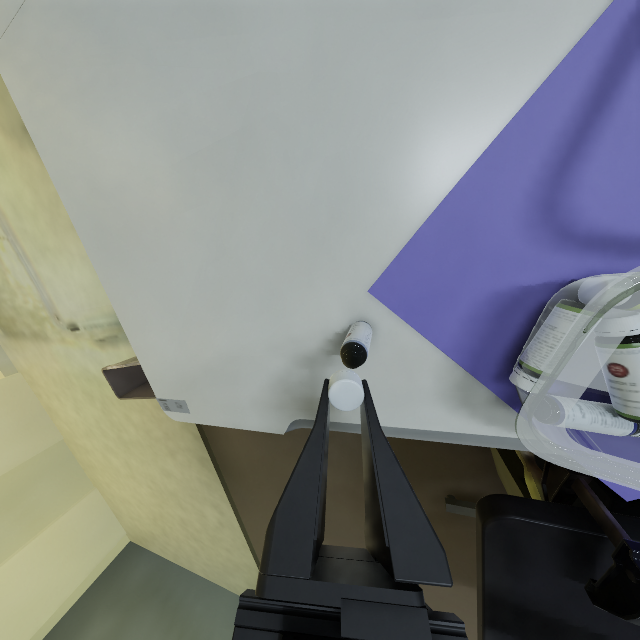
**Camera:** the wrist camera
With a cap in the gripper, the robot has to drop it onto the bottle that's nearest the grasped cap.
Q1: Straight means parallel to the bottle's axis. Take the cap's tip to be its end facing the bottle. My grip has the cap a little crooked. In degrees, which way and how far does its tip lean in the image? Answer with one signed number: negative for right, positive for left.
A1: 12°
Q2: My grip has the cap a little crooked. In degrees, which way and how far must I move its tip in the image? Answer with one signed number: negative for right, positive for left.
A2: -12°
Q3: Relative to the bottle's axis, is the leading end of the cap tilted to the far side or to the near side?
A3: Far side
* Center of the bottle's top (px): (351,360)
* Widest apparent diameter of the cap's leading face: 33 px
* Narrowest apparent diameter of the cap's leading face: 29 px
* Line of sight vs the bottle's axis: 31 degrees
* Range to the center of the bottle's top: 16.8 cm
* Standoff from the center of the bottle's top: 35.1 mm
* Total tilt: 15 degrees
